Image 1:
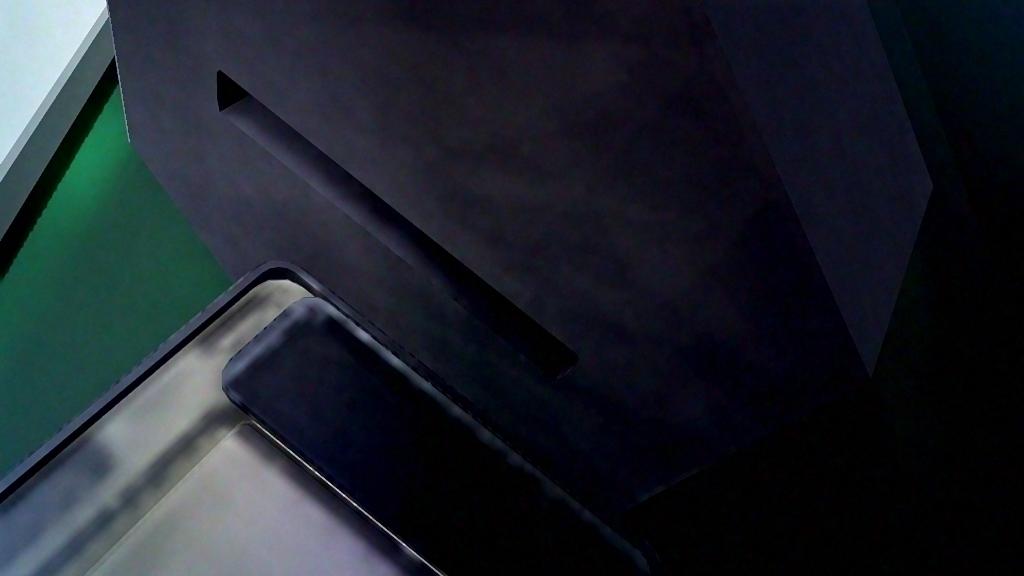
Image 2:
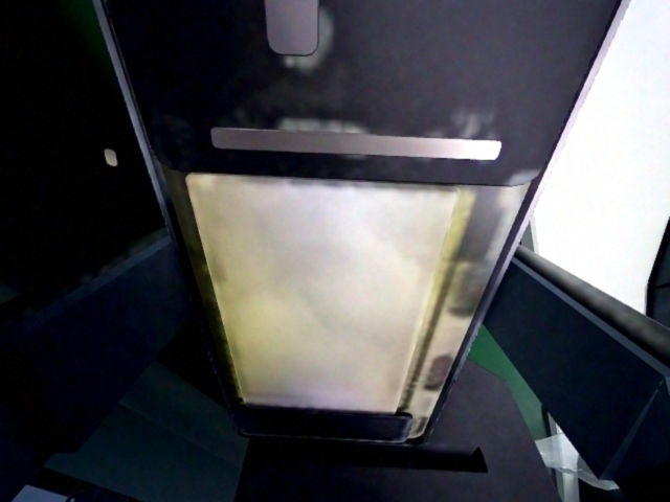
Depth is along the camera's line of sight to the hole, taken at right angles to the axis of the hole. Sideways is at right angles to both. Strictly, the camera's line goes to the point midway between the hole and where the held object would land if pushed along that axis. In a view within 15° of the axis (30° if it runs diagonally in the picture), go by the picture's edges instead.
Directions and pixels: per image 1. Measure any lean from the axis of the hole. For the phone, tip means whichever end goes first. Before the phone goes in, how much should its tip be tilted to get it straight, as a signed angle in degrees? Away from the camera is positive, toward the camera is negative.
+3°

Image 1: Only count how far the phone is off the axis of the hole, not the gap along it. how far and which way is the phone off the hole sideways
30 mm right
